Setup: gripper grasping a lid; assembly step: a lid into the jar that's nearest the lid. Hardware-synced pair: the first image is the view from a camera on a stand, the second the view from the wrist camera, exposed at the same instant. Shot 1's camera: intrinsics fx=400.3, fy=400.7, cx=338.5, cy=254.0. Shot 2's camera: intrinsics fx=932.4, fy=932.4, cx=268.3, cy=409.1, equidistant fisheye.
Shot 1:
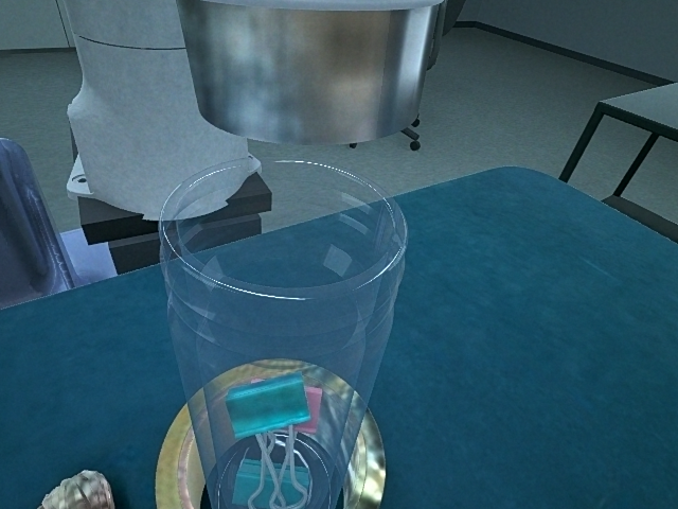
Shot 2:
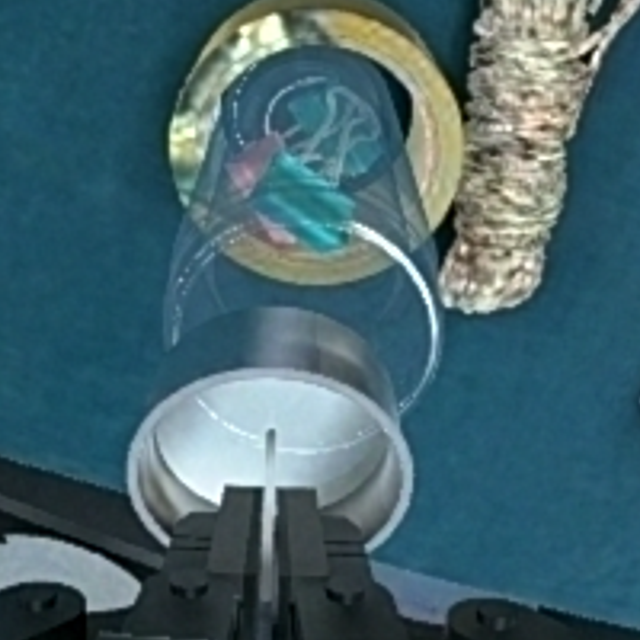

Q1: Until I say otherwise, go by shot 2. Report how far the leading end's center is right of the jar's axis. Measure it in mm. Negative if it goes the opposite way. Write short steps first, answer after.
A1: Leading end at [272, 409], jar at [303, 343]
Gap along the axis ≈ 25.9 mm
Pushed straight in, it lands at [277, 343]
Its miss has a component of 26.0 px left
Scale that way ≈ 4.61 px/mm
Offset = 26.0 / 4.61 = 5.6 mm
Answer: -5.6
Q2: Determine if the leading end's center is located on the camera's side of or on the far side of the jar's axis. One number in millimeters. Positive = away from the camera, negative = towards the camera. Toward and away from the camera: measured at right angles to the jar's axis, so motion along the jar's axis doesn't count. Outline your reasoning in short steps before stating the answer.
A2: Shot 2: leading end at [272, 409], jar at [303, 343]
Shot 1: leading end at [310, 102], jar at [289, 210]
Let g be the gap along the axis, d the offset away from shot 2's camera, and s the offset to the right in shot 2
s ≈ -5.6 mm
In shot 2 it looks 13.0 mm out along the axis: 0.49 g + 0.87 d + 0.02 s = 13.0
In shot 1 it looks 23.9 mm out along the axis: 0.83 g + 0.38 d - 0.41 s = 23.9
Solving: g = 25.8 mm, d = 0.6 mm
Answer: 0.6
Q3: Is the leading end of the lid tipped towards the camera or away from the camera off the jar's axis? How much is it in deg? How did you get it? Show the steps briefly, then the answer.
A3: If it were straight, the lid would be seen about 34° from end-on
It's seen about 39° from end-on
Its tail end leans 39 - 34 = 5° away from the camera, so its leading end points towards the camera
Answer: towards, 5°
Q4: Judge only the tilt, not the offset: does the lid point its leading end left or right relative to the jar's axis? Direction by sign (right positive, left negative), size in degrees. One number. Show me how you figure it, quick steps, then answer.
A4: Leading end at [272, 409]
30 mm back along its center line: [268, 519]
If it were straight, that would be at [264, 508]
The difference has a component of 3.8 px right
At about 5.94 px/mm, that's 3.8 / 5.94 = 0.6 mm
Its tail end leans asin(0.6 / 30) = 1° that way, so its leading end points left
Answer: -1
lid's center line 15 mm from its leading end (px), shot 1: [310, 25]
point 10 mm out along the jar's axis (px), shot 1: [290, 175]
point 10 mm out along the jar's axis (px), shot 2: [302, 366]
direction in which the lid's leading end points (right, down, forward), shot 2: [0.02, -0.62, 0.78]
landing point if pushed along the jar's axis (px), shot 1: [303, 201]
